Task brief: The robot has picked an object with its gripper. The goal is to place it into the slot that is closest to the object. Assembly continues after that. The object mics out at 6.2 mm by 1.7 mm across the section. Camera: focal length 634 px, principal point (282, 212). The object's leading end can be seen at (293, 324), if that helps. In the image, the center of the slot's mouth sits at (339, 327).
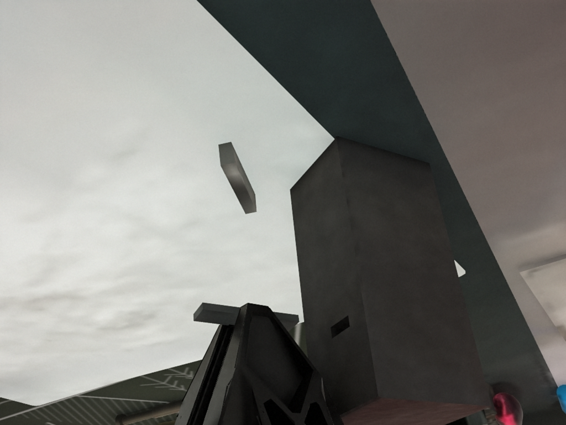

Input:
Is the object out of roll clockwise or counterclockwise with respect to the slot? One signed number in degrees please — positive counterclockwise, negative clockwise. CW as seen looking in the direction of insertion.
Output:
2
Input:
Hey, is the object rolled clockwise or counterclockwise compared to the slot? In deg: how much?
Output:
2 degrees counterclockwise
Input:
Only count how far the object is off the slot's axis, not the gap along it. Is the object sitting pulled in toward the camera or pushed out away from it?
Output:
Pushed out away from the camera, 10 mm.
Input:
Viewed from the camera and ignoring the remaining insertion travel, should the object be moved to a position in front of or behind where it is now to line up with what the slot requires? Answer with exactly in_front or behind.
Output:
in_front
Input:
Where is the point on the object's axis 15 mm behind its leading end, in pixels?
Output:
(233, 316)
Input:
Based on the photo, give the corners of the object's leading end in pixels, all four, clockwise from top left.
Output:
(286, 325), (299, 315), (300, 322), (287, 332)
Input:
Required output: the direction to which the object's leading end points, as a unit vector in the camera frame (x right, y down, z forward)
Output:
[0.87, 0.18, 0.46]
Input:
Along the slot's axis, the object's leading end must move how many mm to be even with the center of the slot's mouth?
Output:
6 mm
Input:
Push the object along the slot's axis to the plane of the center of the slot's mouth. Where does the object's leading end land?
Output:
(314, 326)
